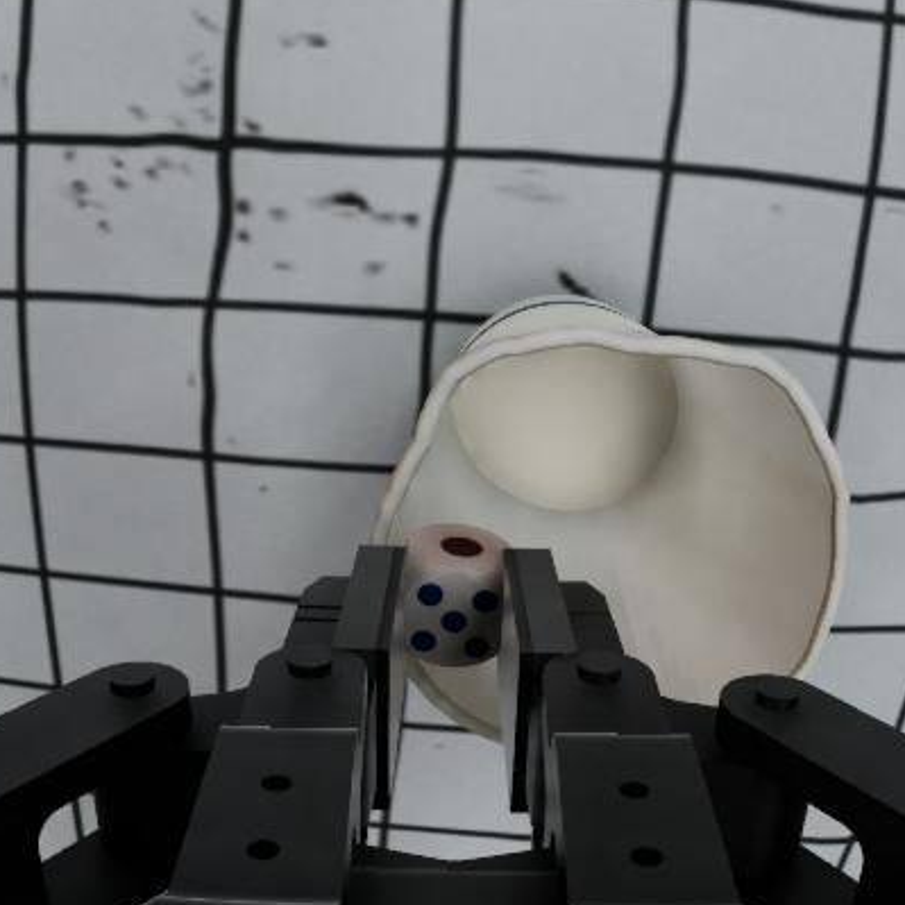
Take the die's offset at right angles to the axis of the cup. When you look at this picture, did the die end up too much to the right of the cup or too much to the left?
left
